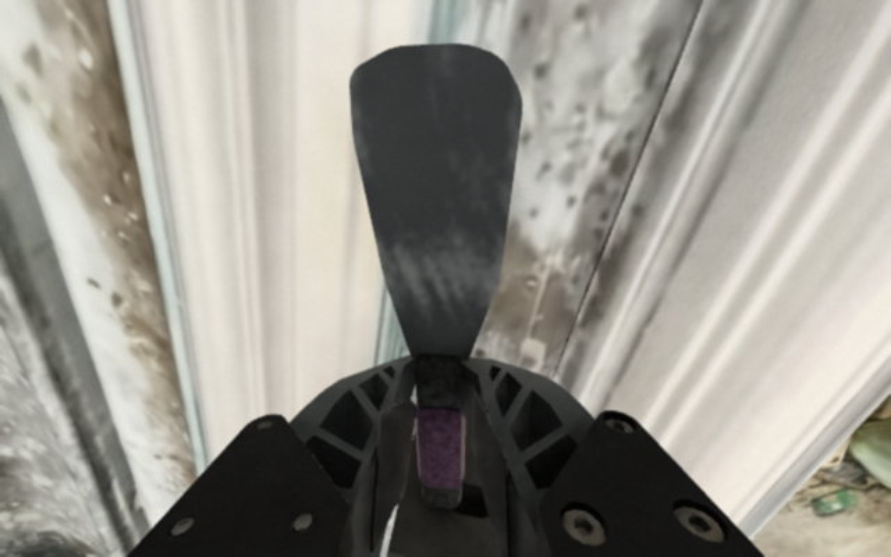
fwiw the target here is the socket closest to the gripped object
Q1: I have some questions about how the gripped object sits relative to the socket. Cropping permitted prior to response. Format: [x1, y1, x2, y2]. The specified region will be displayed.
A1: [350, 357, 550, 557]
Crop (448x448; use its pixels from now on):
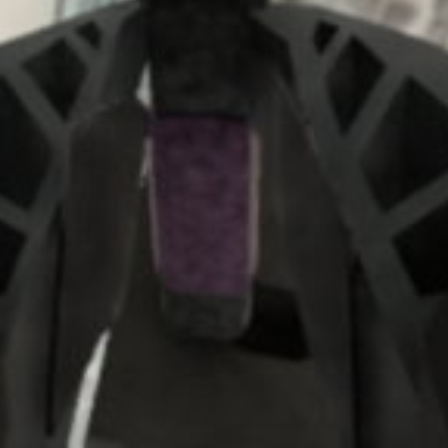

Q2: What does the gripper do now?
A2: Tilt the gripped object's rear end 9 degrees right and 3 degrees farther from the camera, pivoting on its leading end. Shift the gripped object 13.0 mm right and 6.6 mm farther from the camera. Then push it straight in.

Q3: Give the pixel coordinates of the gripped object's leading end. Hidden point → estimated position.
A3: (207, 315)

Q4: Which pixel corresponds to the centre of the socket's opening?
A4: (270, 319)

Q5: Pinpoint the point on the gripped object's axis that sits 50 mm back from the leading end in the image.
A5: (204, 138)

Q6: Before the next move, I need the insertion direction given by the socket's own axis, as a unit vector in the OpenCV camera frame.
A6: [-0.15, 0.91, 0.38]

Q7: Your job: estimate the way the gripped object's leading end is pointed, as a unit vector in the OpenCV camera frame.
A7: [0.01, 0.92, 0.39]

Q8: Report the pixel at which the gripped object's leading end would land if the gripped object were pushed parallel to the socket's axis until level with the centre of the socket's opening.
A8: (205, 325)

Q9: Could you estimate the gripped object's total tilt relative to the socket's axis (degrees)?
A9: 9 degrees
